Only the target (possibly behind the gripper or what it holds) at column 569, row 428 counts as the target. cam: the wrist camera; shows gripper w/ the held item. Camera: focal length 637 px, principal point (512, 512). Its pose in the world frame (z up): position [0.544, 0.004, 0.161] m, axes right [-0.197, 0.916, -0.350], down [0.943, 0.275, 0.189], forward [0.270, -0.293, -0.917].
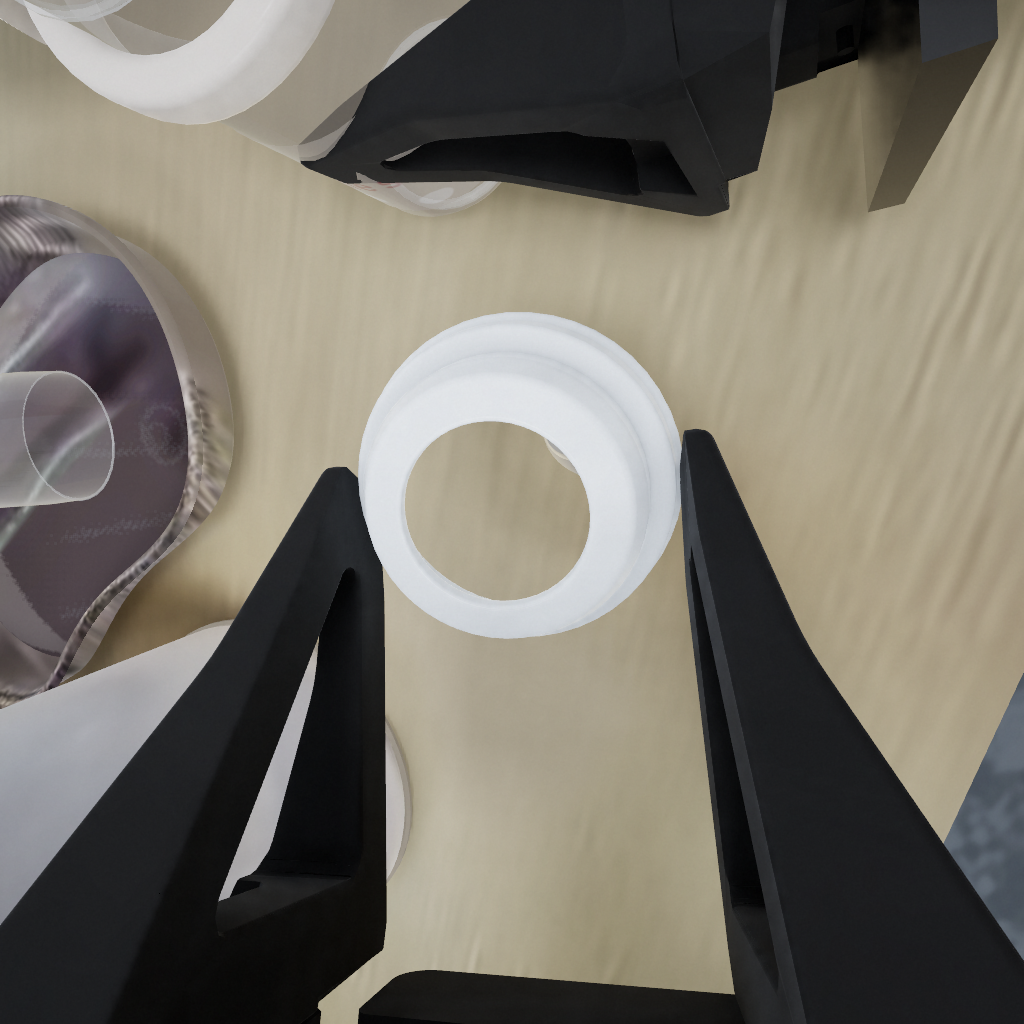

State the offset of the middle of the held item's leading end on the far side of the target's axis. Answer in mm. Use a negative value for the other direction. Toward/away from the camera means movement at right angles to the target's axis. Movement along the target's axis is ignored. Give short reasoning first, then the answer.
Leading end at (520, 476), target at (569, 428)
Gap along the axis ≈ 11.3 mm
Pushed straight on, it lands at (542, 467)
Its miss has a component of 37.8 px further from the camera
Scale that way ≈ 5.37 px/mm
Offset = 37.8 / 5.37 = 7.0 mm
Final answer: 7.0
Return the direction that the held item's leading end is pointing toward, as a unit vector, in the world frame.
[-0.04, -0.21, -0.98]
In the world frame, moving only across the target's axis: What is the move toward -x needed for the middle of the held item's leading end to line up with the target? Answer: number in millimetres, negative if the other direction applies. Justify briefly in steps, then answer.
Move toward the bottom of the picture ≈ -5.0 mm, along [0.85, 0.53, 0.00]
Move further from the camera ≈ -7.1 mm, along [0.53, -0.85, 0.00]
x: -5.0 × 0.85 + -7.1 × 0.53 = -8.0 mm
Final answer: 8.0
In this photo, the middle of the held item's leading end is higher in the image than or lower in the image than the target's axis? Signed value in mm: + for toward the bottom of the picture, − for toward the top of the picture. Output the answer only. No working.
5.0
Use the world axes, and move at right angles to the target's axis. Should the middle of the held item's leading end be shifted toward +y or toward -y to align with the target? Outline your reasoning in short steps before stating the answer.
Move toward the bottom of the picture ≈ -5.0 mm, along [0.85, 0.53, 0.00]
Move further from the camera ≈ -7.1 mm, along [0.53, -0.85, 0.00]
y: -5.0 × 0.53 + -7.1 × -0.85 = 3.4 mm
Final answer: +y
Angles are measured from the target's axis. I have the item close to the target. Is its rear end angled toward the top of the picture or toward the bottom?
Bottom
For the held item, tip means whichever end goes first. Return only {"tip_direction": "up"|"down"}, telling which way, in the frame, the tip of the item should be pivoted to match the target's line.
{"tip_direction": "down"}
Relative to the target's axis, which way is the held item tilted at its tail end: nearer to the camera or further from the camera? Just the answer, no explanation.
nearer
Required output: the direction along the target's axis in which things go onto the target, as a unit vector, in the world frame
[0.00, 0.00, -1.00]
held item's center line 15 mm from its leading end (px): (505, 500)
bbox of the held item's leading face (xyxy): [372, 312, 682, 619]
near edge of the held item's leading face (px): (674, 421)
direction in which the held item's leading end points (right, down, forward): [0.16, -0.28, 0.95]
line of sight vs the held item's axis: 16 degrees
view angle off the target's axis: 16 degrees
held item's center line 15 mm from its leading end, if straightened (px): (485, 490)
